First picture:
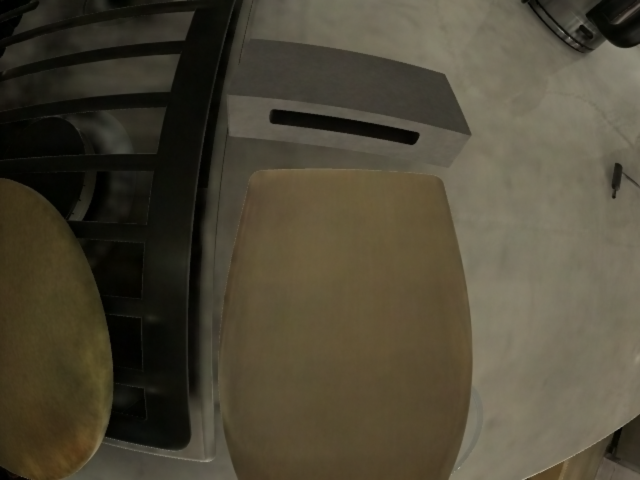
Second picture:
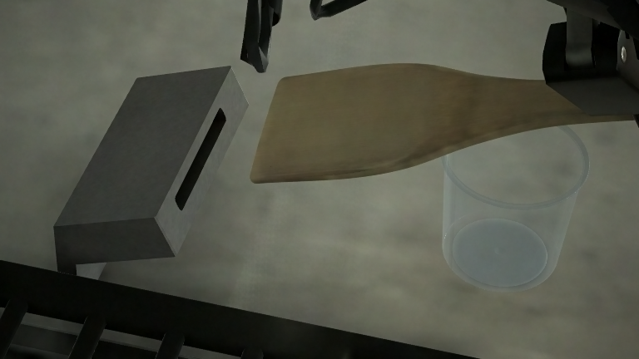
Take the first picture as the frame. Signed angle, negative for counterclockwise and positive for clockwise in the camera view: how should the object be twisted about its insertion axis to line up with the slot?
11°
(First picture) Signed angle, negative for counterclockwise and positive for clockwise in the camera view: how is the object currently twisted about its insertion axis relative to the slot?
-11°
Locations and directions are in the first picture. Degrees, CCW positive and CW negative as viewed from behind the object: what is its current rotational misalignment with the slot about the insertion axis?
11°
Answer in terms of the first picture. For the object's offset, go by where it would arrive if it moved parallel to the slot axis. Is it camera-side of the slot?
Yes.
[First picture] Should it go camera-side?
No.
